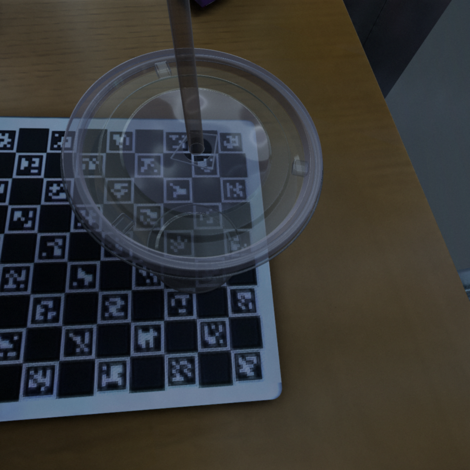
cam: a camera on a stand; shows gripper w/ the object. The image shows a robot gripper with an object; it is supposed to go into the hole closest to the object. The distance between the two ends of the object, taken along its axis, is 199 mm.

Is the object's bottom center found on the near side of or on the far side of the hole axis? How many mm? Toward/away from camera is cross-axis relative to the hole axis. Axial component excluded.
Far side, 0.2 mm

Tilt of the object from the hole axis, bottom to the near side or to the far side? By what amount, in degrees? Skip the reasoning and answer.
Near side, 8°

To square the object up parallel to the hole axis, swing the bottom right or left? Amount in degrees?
Left, 7°

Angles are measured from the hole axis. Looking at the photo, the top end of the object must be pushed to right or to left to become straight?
right

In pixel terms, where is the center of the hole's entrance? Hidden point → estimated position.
(196, 151)

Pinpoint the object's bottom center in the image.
(196, 149)

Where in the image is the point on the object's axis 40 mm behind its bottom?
(184, 55)

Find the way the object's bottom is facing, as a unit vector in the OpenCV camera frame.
[0.00, 0.50, 0.87]

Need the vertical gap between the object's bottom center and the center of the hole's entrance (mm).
1.3 mm

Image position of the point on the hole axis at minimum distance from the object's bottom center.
(196, 149)

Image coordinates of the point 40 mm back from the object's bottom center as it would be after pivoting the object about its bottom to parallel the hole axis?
(201, 69)

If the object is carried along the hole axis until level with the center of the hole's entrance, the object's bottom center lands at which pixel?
(196, 151)

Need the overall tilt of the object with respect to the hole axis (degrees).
10°
